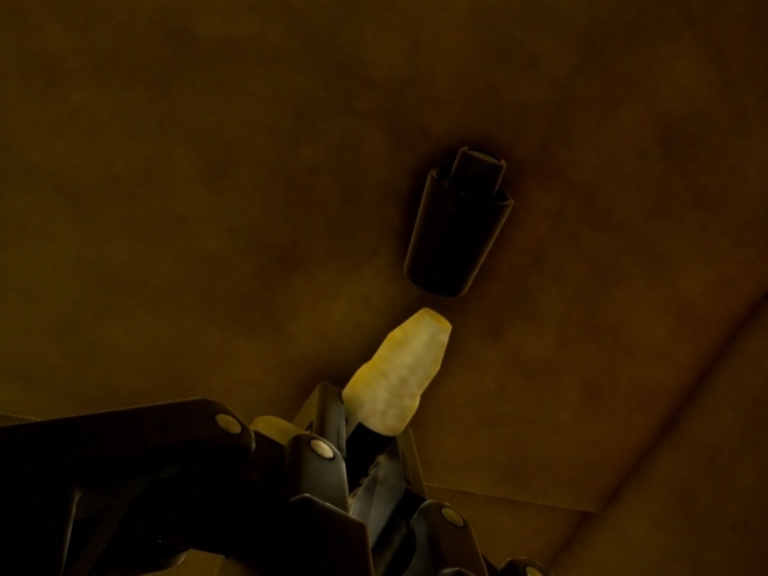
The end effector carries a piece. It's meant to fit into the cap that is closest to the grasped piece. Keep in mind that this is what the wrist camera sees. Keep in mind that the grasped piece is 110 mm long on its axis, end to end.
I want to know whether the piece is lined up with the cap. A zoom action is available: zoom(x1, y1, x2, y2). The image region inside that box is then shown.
zoom(340, 230, 590, 480)
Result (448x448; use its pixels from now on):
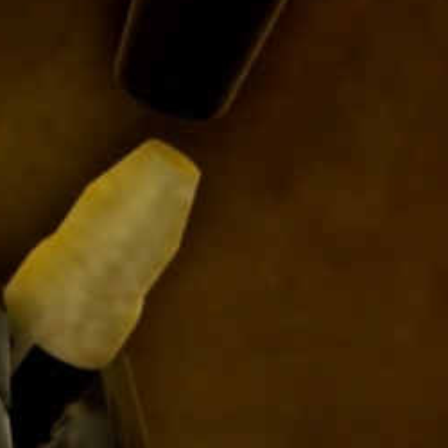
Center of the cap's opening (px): (170,87)
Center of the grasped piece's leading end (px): (174,157)
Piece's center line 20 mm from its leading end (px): (91,276)
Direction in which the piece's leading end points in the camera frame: [0.53, -0.81, -0.25]
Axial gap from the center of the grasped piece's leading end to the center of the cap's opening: 7.8 mm
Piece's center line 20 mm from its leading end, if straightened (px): (125,277)
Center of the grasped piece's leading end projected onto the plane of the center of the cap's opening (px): (195,106)

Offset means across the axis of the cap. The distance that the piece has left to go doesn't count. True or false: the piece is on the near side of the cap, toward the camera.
True

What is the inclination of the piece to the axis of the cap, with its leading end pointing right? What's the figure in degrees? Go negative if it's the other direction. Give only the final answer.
12

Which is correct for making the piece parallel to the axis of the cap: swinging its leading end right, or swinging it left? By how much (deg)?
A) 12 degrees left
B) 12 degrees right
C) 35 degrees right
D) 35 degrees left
A

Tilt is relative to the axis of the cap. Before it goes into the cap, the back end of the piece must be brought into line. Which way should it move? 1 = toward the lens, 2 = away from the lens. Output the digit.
2

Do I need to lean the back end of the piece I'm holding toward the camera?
No.
